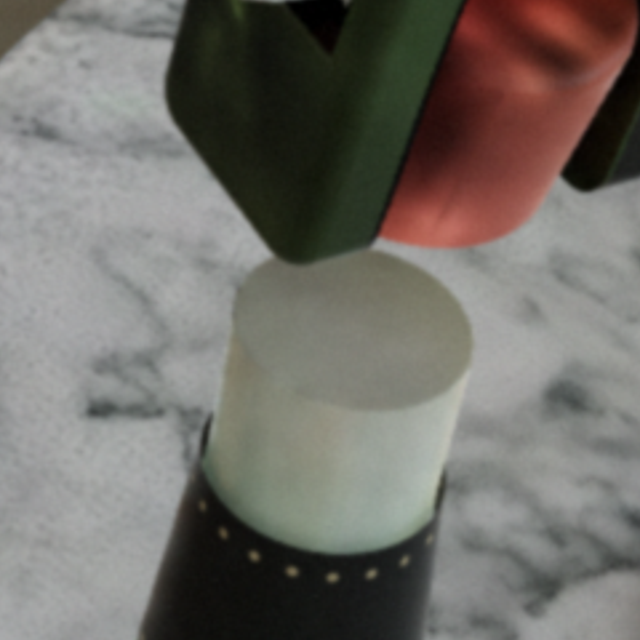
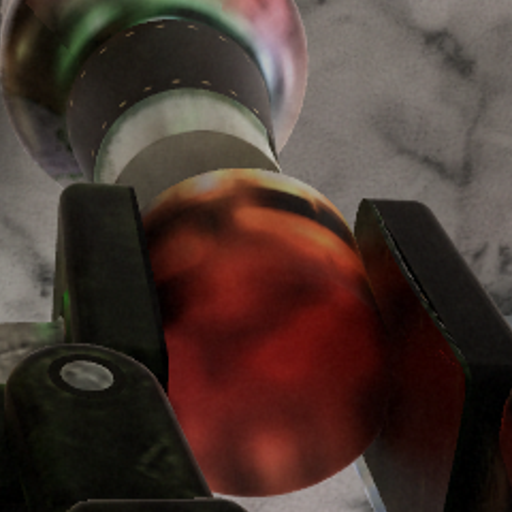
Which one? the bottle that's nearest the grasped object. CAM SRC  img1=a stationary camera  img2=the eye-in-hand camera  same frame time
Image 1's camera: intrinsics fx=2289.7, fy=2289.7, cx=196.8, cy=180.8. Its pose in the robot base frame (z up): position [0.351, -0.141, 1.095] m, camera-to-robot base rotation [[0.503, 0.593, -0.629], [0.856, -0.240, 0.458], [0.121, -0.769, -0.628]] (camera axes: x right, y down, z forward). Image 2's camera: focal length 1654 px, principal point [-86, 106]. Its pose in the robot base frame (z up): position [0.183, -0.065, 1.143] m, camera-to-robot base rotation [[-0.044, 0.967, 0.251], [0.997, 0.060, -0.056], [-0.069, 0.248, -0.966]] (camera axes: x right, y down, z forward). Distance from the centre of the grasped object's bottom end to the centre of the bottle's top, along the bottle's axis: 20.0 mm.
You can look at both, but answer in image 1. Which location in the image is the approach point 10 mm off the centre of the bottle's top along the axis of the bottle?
[373, 236]
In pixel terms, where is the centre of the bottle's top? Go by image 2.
[199, 220]
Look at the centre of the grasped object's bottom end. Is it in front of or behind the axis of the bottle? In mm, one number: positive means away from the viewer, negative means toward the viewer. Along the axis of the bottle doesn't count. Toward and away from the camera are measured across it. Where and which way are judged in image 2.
-0.1
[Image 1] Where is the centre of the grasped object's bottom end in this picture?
[405, 133]
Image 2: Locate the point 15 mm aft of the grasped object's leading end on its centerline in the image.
[256, 358]
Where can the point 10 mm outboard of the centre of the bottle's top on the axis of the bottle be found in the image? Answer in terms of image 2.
[208, 249]
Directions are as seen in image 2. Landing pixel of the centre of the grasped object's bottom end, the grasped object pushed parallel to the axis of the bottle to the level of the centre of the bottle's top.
[213, 215]
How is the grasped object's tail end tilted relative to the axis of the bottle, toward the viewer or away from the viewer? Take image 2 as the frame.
away
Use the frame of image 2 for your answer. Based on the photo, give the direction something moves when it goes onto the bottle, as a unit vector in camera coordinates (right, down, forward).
[0.07, -0.25, 0.97]
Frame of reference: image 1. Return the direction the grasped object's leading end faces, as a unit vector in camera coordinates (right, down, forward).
[-0.24, 0.66, 0.71]
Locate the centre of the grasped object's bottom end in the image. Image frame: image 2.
[234, 276]
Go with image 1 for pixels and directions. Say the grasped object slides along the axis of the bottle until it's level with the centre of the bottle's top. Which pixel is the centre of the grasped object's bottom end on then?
[363, 313]
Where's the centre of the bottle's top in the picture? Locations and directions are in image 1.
[354, 323]
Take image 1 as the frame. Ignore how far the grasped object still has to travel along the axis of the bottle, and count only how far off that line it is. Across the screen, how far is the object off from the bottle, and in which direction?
0.6 mm to the right
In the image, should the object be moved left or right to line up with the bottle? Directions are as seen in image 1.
Left
